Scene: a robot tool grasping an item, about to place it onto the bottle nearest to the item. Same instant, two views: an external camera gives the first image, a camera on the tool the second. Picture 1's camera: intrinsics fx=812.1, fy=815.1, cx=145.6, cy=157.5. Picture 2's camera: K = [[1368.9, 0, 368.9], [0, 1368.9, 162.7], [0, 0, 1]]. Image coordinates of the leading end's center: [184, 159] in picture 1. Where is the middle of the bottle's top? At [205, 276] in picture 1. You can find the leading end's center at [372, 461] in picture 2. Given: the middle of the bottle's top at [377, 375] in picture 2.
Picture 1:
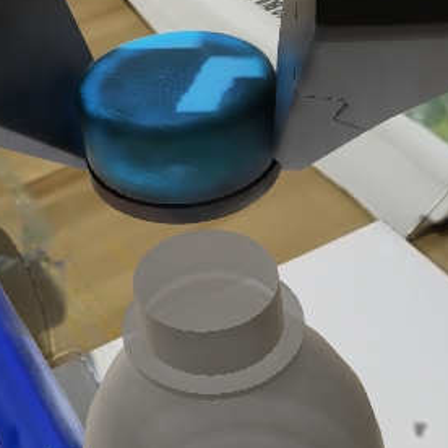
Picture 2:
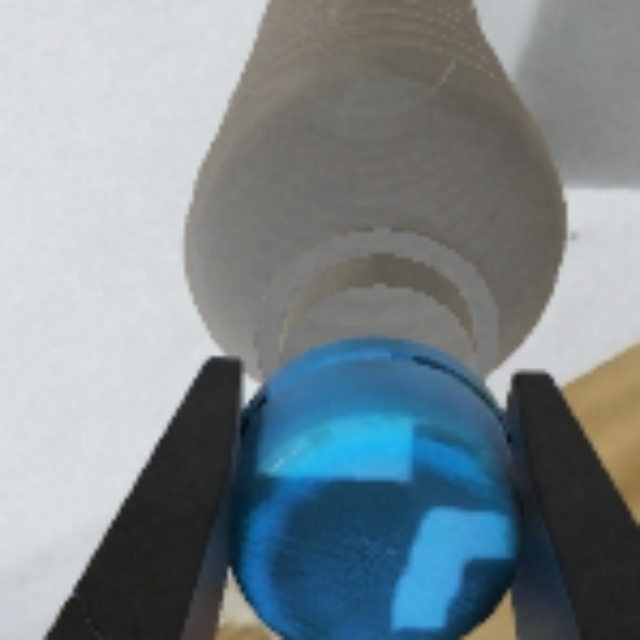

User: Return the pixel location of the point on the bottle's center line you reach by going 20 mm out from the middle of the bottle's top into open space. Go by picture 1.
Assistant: [196, 188]
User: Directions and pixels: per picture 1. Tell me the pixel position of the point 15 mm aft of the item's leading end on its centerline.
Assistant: [176, 81]
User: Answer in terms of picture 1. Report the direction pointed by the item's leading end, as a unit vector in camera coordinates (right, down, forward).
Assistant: [0.12, 0.80, 0.59]
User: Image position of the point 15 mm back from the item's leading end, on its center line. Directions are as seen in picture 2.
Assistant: [378, 543]
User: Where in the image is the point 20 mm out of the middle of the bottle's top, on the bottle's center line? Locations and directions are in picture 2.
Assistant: [385, 459]
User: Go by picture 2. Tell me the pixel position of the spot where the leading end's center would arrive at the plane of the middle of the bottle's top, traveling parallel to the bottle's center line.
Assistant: [363, 359]
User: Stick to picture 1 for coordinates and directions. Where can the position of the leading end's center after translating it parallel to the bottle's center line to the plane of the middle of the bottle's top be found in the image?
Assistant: [196, 267]
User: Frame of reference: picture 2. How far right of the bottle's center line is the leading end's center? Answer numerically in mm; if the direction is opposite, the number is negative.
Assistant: -1.6
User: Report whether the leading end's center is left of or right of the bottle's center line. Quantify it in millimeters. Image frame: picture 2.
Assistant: left, 1.6 mm
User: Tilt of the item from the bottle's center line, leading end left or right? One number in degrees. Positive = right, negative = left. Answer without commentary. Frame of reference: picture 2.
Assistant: 0
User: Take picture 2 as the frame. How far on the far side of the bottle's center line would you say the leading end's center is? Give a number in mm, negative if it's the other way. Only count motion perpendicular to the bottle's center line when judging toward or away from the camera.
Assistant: -2.6
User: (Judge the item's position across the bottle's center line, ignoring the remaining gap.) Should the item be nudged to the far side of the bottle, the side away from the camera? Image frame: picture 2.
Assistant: Yes
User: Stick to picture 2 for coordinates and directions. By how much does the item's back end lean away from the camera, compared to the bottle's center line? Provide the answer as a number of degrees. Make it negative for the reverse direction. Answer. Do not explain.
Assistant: 1
